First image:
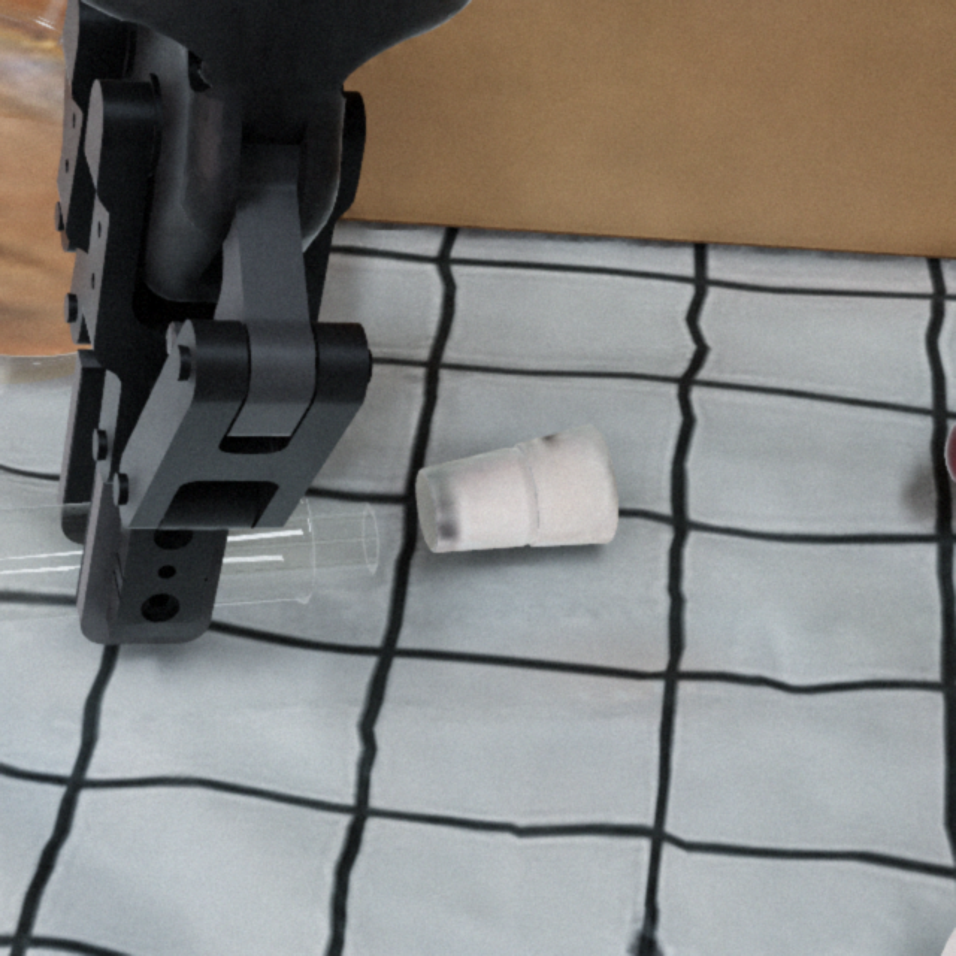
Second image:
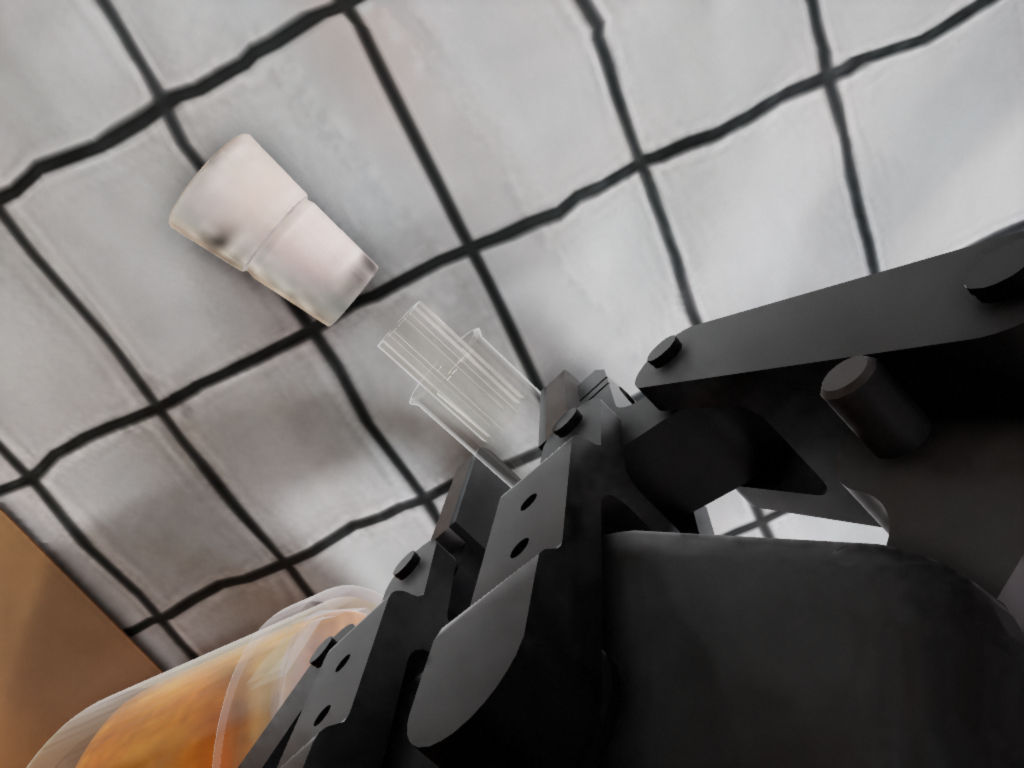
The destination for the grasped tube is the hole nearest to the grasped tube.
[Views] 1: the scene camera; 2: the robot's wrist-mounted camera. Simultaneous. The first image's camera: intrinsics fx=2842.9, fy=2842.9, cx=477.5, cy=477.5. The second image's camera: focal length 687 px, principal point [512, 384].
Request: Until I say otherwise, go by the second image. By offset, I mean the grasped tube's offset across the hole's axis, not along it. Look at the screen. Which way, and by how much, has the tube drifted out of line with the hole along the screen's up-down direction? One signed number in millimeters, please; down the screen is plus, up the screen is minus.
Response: -1.5 mm
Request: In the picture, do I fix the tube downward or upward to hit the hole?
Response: Fix it downward in the picture.
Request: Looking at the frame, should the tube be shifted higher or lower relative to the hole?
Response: Lower
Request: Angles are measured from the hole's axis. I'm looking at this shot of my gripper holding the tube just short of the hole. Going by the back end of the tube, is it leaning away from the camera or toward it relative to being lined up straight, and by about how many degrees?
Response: Toward the camera, 4°
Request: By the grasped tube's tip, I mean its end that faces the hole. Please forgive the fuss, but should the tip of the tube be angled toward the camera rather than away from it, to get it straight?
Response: Yes
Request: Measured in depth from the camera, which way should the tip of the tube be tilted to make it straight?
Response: Toward the camera
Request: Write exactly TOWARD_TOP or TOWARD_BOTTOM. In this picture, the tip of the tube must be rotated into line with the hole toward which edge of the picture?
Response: TOWARD_BOTTOM
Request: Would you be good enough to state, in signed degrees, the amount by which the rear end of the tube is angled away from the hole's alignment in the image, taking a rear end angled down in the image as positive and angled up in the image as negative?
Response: +3°
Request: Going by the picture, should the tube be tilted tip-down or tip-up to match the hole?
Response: tip-down
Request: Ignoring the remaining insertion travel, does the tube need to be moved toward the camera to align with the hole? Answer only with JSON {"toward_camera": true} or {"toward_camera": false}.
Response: {"toward_camera": true}
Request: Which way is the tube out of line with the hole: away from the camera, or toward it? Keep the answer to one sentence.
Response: It is out of line away from the camera.
